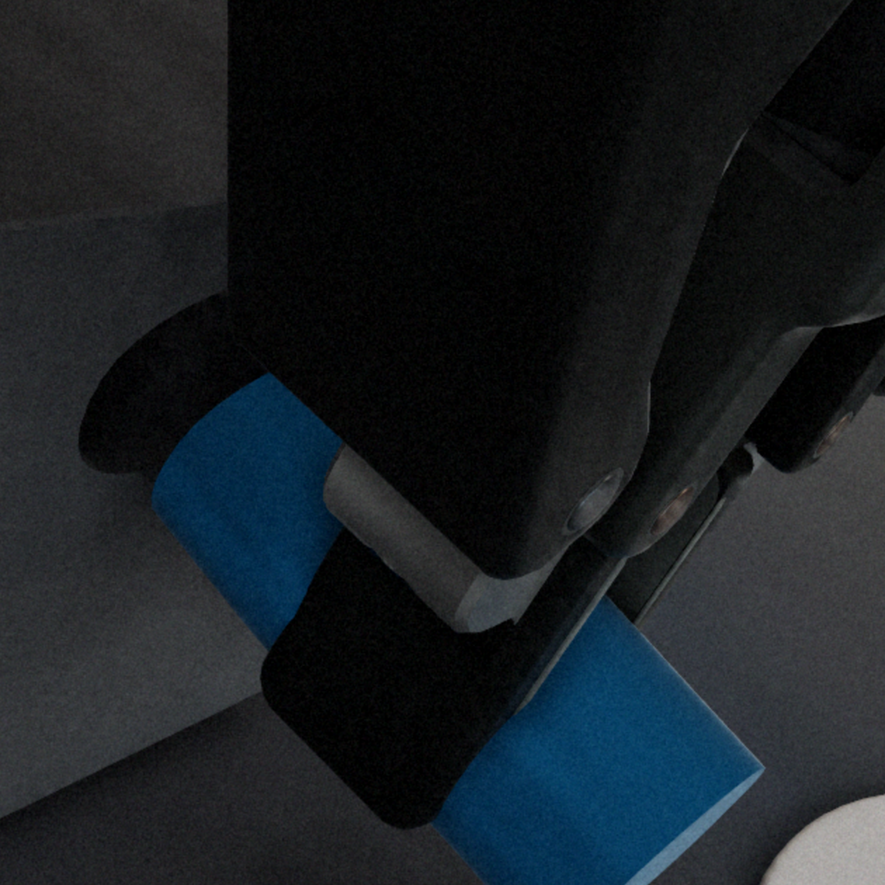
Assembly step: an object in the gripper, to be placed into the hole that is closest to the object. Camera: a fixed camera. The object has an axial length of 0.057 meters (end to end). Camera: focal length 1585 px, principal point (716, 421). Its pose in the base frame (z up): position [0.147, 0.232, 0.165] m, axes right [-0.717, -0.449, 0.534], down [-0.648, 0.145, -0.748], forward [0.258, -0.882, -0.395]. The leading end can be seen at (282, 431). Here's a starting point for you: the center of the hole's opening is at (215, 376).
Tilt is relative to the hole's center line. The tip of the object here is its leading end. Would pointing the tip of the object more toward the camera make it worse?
Yes
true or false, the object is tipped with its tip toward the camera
true
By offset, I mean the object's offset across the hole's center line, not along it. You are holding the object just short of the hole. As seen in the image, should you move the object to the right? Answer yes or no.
No
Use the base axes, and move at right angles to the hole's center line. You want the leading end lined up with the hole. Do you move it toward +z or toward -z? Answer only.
+z
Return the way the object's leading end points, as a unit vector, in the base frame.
[1.00, 0.00, 0.08]
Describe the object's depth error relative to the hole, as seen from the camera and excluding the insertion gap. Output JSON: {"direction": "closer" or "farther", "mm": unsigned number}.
{"direction": "farther", "mm": 2.9}
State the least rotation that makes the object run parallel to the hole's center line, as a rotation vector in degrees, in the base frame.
[0, 5, 0]
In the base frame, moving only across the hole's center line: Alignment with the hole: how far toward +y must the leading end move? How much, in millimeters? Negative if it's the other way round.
+2.8
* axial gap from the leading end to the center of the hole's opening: 8.1 mm
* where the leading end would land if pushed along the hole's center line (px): (231, 380)
